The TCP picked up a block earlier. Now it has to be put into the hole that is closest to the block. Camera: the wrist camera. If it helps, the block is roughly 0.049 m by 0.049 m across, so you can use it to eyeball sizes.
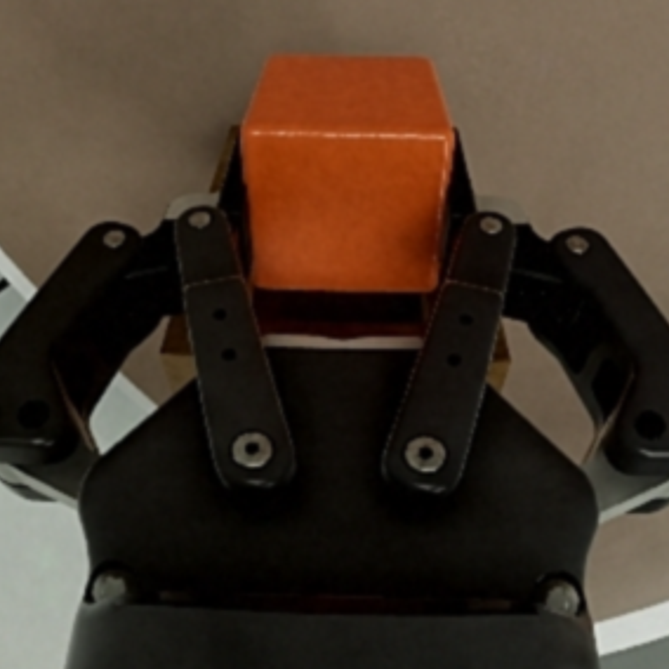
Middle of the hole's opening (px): [337, 258]
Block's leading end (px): [346, 239]
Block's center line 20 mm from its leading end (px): [347, 182]
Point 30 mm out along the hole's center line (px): [337, 177]
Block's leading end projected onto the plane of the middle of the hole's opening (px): [345, 254]
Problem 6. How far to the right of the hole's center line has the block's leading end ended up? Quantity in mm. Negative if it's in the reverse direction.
+2.6
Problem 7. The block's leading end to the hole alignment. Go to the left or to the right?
Left
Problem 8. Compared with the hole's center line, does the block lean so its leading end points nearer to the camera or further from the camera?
Nearer
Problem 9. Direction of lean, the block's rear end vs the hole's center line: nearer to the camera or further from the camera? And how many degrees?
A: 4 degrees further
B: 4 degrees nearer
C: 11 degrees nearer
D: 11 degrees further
A
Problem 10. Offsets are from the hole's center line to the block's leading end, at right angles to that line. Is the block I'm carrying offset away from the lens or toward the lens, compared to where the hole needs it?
It's offset away from the lens.
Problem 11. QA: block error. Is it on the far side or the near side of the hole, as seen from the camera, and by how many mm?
Far side, 2.2 mm
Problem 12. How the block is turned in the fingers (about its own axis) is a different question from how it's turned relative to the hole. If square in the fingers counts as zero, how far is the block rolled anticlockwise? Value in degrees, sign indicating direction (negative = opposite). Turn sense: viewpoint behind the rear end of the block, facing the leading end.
0
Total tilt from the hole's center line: 4 degrees
